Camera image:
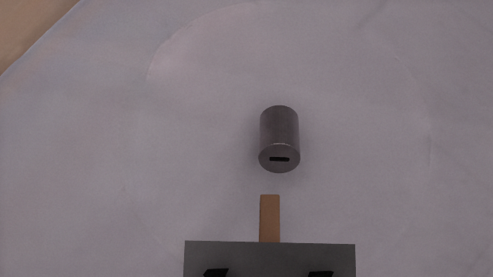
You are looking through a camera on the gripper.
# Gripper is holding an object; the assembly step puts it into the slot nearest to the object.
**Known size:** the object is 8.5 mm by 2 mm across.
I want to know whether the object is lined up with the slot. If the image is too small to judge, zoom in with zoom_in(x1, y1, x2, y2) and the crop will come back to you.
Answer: zoom_in(210, 140, 340, 270)
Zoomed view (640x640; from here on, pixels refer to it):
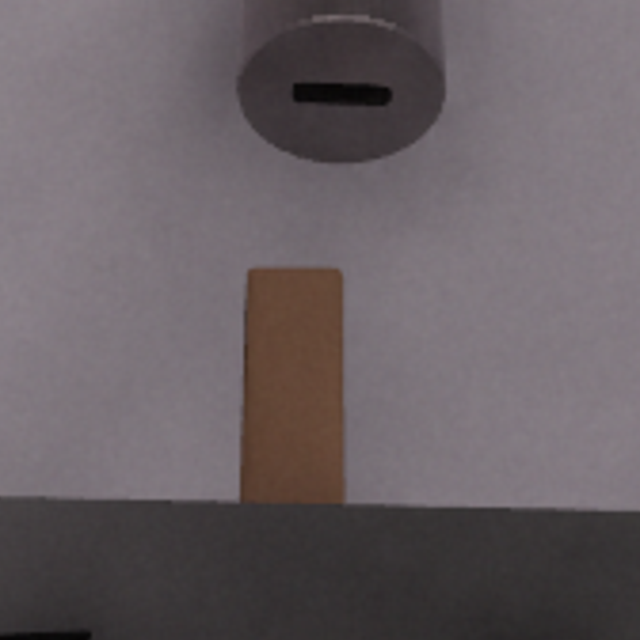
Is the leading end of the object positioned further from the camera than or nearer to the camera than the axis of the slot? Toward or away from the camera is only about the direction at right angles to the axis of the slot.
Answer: further
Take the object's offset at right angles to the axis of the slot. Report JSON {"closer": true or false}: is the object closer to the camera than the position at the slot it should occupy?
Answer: {"closer": false}
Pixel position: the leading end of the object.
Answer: (294, 270)
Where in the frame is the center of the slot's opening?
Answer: (341, 94)
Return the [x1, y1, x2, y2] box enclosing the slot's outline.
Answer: [290, 82, 391, 106]
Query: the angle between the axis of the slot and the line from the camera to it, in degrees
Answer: 46°
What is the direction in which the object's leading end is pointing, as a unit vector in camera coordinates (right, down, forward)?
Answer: [0.04, -0.69, 0.72]
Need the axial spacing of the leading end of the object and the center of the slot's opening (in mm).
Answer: 16 mm
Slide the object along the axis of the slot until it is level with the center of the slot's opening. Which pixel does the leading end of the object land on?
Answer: (296, 135)
